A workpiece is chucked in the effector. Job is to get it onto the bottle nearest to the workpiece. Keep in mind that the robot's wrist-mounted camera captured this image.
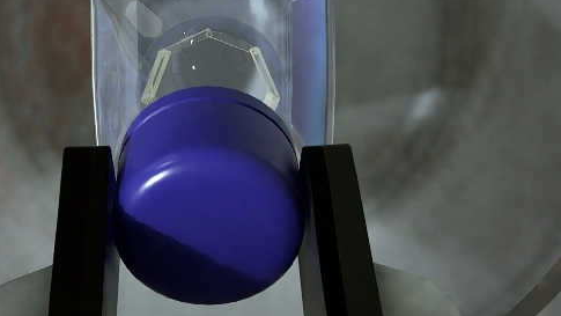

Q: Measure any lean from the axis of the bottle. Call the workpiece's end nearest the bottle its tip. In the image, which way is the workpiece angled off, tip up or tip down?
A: Tip up
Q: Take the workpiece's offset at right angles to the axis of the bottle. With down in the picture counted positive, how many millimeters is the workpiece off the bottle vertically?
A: 10.9 mm
